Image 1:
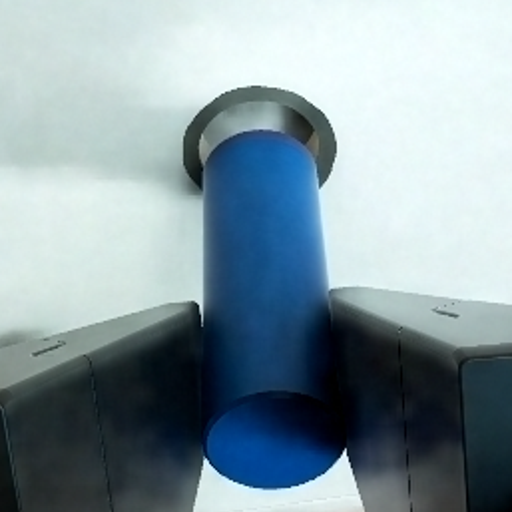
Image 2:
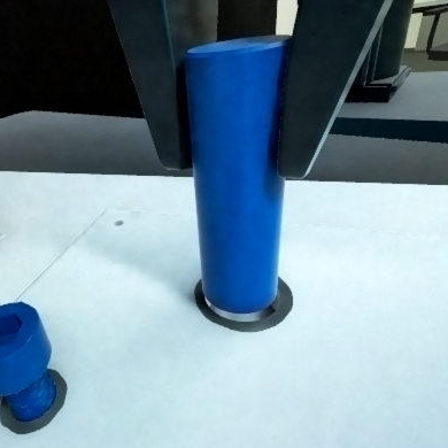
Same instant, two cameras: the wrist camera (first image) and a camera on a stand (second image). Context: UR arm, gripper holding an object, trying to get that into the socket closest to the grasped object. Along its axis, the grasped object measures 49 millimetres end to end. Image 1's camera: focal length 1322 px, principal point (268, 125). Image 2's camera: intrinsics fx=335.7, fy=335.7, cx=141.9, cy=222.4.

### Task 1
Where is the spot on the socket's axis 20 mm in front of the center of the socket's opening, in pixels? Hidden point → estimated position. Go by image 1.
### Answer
(262, 241)
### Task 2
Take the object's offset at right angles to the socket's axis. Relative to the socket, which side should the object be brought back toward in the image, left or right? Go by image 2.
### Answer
Right
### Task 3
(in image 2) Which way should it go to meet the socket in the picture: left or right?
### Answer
Right
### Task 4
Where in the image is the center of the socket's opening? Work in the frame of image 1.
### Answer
(259, 150)
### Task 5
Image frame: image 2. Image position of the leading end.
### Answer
(238, 288)
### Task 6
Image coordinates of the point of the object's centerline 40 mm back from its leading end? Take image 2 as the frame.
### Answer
(237, 107)
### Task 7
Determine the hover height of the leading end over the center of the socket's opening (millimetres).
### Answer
3.0 mm
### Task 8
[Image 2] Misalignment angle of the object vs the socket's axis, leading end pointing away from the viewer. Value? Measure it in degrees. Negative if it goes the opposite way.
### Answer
0
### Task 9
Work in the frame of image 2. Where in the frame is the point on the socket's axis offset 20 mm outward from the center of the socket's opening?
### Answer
(240, 220)
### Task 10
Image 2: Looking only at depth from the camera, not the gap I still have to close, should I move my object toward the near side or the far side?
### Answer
Toward the far side.
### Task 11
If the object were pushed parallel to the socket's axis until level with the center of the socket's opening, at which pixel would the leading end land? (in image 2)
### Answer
(238, 298)
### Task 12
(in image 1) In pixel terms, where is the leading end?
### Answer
(259, 173)
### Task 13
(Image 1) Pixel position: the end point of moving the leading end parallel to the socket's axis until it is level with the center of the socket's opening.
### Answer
(259, 161)
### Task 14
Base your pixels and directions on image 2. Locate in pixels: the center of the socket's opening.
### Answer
(241, 293)
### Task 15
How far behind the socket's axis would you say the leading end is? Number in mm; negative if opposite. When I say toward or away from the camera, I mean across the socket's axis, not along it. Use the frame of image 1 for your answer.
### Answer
1.8
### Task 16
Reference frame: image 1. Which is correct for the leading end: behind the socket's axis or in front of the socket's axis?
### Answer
behind
